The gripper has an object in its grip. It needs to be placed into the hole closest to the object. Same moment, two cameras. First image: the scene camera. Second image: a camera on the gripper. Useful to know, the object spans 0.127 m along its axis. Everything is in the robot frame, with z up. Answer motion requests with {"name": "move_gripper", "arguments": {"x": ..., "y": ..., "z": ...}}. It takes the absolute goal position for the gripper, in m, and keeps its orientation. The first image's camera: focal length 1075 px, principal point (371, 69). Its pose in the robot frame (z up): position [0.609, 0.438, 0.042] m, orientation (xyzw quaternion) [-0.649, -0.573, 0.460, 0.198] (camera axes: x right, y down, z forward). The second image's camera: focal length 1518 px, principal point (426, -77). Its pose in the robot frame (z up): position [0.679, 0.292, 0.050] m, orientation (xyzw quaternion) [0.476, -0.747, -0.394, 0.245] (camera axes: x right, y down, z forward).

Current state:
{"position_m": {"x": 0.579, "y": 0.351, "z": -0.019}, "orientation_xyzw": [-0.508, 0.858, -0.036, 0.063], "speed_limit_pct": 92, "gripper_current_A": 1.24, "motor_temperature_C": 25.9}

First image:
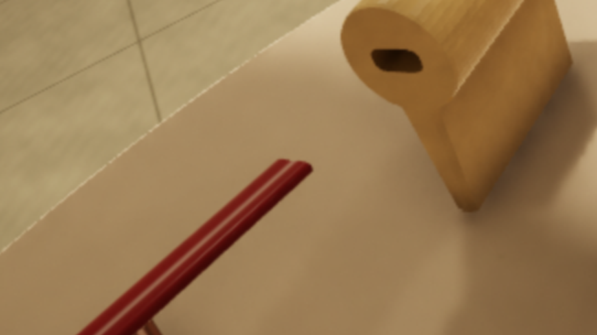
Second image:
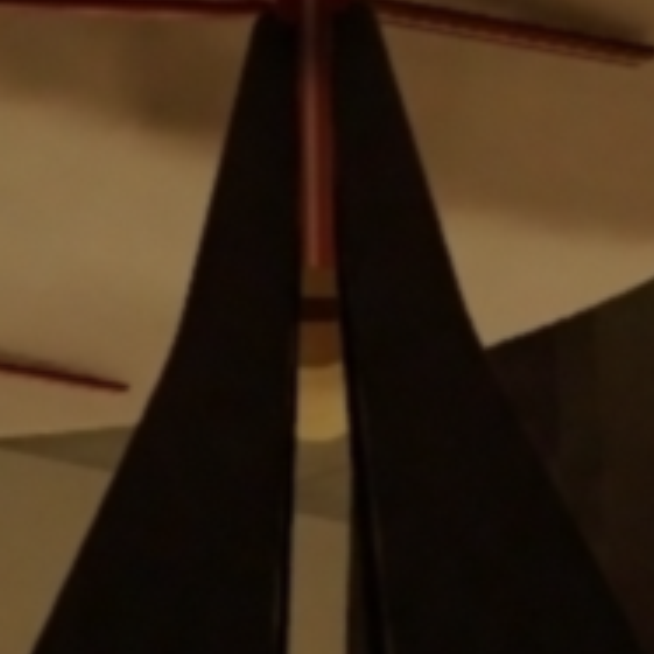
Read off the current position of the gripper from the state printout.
{"x": 0.579, "y": 0.351, "z": -0.019}
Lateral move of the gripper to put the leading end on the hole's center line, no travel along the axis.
{"name": "move_gripper", "arguments": {"x": 0.579, "y": 0.351, "z": -0.021}}
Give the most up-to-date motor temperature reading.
25.9 C
